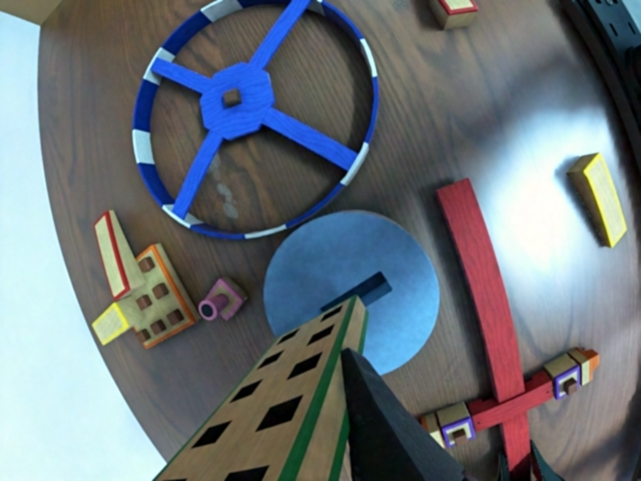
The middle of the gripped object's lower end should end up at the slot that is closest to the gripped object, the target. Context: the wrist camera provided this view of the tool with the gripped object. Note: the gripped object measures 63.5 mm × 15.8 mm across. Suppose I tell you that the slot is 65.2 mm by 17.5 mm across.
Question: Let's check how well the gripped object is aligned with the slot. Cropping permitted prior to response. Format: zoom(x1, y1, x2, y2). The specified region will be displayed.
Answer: zoom(160, 131, 510, 481)
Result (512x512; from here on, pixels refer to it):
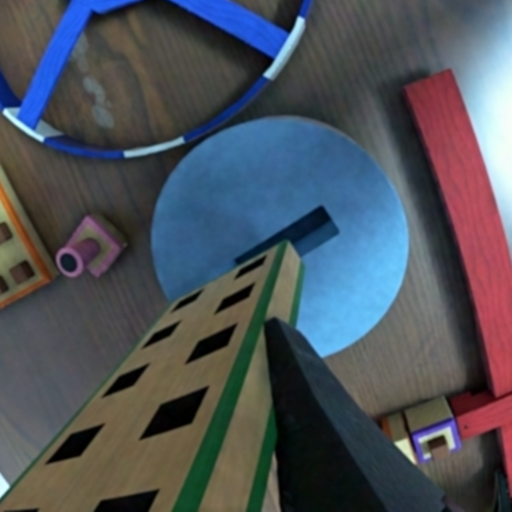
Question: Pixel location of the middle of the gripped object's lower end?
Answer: x=235, y=286
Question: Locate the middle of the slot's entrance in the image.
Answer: x=276, y=252
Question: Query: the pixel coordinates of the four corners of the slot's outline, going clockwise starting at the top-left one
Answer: x=215, y=270, x=321, y=204, x=340, y=232, x=234, y=296
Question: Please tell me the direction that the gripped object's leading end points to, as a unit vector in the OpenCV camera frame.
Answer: [0.20, -0.10, 0.98]
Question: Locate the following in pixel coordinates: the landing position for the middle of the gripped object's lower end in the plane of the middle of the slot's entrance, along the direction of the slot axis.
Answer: x=246, y=261
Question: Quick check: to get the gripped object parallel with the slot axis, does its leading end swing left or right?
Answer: left
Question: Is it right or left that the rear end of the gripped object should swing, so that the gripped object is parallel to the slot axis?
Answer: right
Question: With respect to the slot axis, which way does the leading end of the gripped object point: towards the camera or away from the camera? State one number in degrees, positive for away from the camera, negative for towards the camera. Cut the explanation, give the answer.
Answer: 1
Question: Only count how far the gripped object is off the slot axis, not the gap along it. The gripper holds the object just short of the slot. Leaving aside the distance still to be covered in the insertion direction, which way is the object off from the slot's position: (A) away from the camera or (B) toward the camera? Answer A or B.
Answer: A
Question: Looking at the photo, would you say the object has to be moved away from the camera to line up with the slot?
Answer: No
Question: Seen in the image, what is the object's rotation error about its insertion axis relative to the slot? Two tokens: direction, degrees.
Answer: clockwise 2
